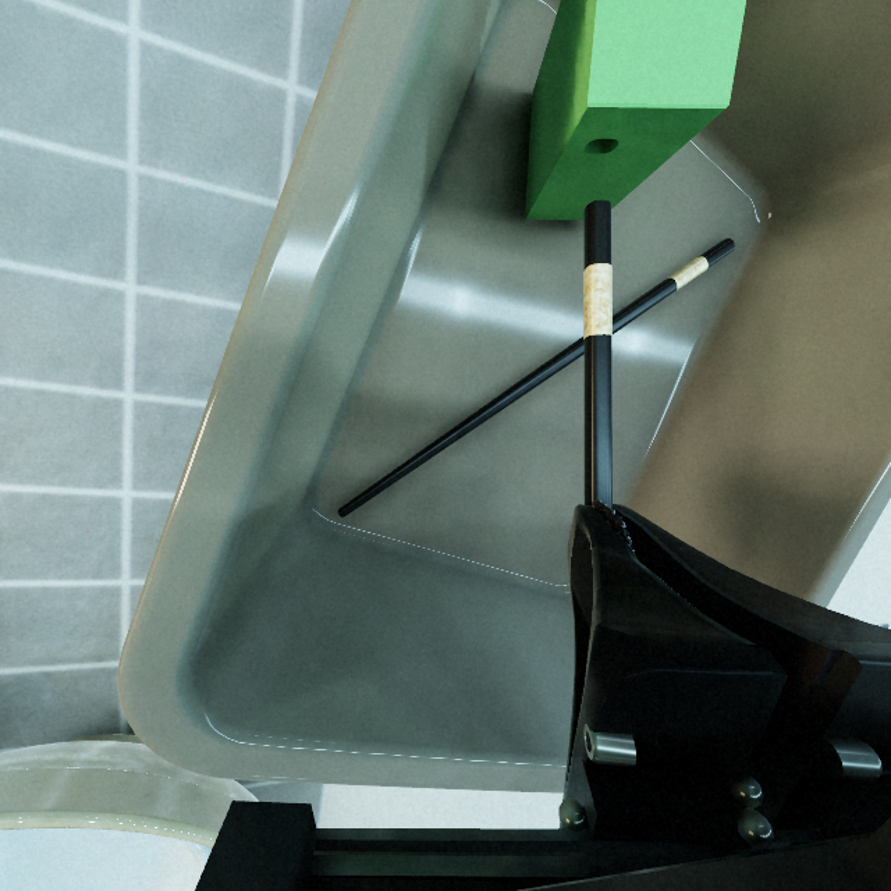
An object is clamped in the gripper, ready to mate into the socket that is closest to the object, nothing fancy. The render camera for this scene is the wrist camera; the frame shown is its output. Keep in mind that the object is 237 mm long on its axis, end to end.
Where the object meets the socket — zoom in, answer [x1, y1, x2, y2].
[520, 80, 710, 270]
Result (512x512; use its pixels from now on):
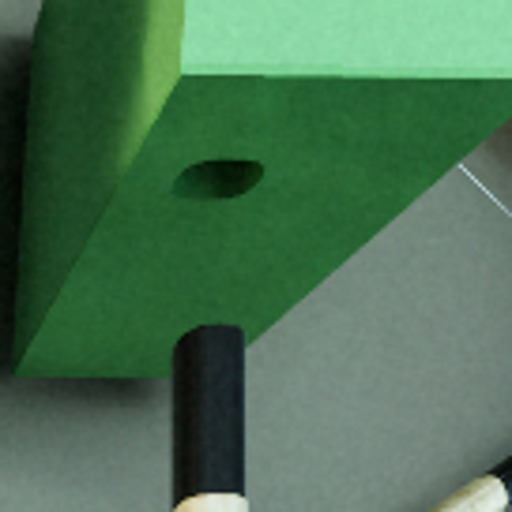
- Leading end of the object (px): (207, 339)
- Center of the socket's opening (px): (217, 180)
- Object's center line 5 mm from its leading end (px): (207, 384)
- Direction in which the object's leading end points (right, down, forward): [0.00, -1.00, 0.00]
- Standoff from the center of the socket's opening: 13.4 mm
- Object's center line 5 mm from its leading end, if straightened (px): (202, 388)
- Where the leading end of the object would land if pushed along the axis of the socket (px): (221, 200)

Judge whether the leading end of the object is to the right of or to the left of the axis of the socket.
Right

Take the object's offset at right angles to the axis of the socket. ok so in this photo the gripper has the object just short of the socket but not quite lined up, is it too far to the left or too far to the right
too far to the right

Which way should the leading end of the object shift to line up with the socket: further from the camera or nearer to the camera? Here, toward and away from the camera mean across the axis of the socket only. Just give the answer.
Nearer

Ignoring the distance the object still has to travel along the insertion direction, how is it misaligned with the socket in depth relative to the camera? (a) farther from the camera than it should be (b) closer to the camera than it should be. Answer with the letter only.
a

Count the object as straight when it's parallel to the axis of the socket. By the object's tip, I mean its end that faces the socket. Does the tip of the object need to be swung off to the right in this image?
Yes.

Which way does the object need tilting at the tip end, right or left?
Right

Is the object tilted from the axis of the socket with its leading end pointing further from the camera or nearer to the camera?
Further

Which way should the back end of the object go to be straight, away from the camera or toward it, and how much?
Away from the camera, 13 degrees.
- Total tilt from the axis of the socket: 14 degrees
